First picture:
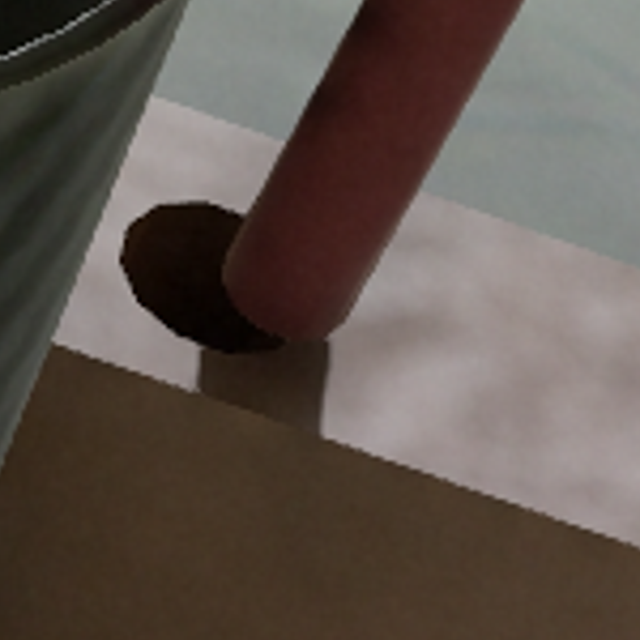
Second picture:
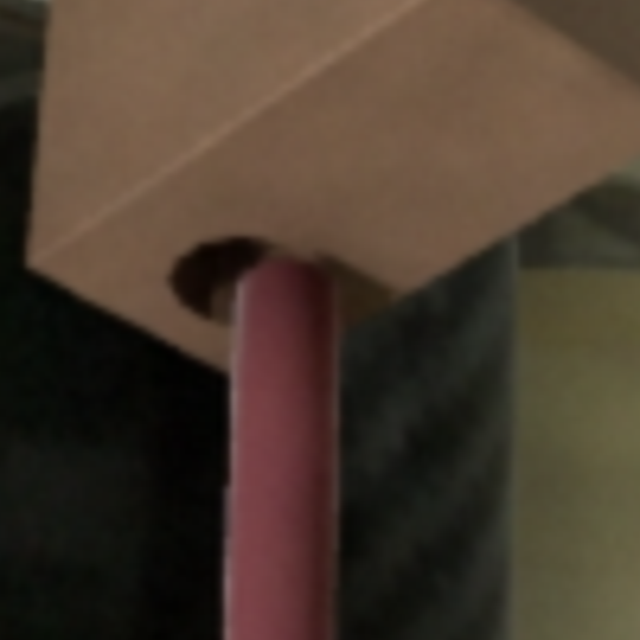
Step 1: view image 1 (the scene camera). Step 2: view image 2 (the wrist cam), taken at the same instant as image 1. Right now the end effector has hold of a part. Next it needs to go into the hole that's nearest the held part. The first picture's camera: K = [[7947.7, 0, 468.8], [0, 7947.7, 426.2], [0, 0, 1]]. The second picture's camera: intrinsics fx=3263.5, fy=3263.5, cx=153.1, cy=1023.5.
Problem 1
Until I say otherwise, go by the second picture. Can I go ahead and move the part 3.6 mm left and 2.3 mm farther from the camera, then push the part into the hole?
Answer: Yes. It's already straight, so go ahead.
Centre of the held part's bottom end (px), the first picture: (279, 298)
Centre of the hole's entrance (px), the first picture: (216, 276)
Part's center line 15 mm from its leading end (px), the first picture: (363, 145)
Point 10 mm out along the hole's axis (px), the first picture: (268, 173)
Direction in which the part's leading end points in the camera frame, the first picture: [-0.37, 0.63, 0.68]
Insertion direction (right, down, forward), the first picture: [-0.35, 0.65, 0.68]
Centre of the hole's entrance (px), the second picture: (246, 283)
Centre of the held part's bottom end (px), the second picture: (288, 281)
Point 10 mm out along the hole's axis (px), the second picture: (239, 383)
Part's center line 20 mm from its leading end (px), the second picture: (283, 486)
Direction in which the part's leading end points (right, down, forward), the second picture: [0.04, -0.92, 0.38]
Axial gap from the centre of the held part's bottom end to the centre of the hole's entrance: 1.2 mm
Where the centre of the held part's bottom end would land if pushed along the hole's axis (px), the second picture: (289, 269)
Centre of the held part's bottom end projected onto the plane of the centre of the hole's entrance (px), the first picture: (273, 311)

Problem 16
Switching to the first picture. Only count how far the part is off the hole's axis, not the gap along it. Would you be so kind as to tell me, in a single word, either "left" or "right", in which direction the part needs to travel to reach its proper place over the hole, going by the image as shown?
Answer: left

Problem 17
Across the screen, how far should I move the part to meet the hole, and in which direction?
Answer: 4.3 mm to the left
